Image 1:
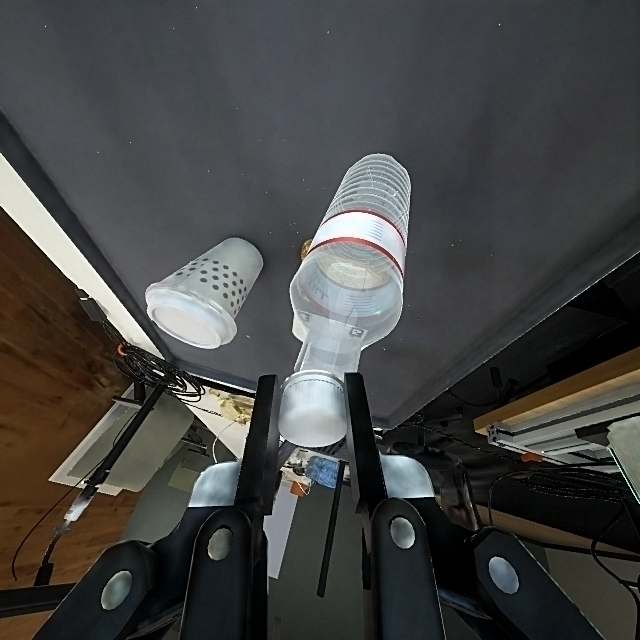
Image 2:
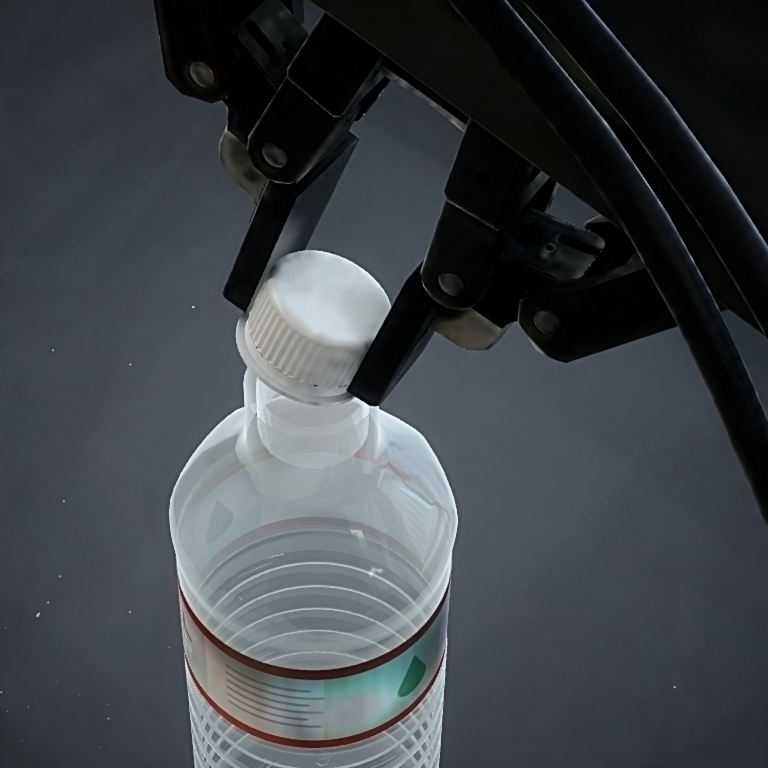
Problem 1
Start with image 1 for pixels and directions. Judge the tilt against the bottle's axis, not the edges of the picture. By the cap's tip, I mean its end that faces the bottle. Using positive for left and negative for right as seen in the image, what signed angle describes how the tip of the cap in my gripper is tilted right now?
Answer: 12°
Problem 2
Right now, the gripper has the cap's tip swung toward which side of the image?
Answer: Left
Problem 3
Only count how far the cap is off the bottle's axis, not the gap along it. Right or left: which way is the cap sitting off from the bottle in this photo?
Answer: left
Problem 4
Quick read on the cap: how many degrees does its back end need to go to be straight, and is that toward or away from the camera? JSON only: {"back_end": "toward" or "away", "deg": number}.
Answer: {"back_end": "away", "deg": 18}
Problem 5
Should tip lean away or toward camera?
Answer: toward
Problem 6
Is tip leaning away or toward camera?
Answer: away
